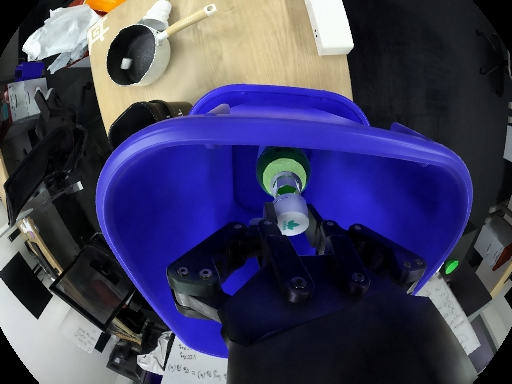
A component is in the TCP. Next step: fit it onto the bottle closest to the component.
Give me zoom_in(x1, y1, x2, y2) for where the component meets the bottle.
zoom_in(250, 140, 350, 240)
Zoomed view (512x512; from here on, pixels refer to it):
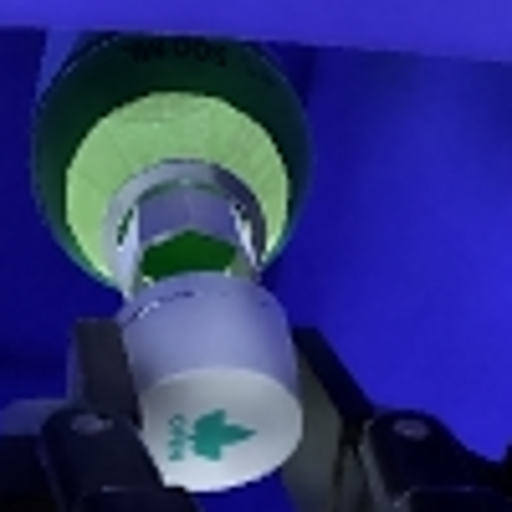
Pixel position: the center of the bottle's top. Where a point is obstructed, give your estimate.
[191, 286]
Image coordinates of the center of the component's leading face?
[198, 337]
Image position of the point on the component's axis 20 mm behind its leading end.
[210, 432]
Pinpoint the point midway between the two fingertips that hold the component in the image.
[191, 375]
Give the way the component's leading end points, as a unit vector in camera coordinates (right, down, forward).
[0.02, -0.67, 0.74]
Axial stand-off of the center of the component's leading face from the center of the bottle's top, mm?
13.6 mm
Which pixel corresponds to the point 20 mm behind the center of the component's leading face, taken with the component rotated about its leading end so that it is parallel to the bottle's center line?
[207, 407]
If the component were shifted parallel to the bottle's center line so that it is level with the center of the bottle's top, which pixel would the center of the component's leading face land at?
[192, 297]
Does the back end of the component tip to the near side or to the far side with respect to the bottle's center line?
far side
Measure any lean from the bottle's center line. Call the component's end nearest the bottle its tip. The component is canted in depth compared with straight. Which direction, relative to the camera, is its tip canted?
Toward the camera
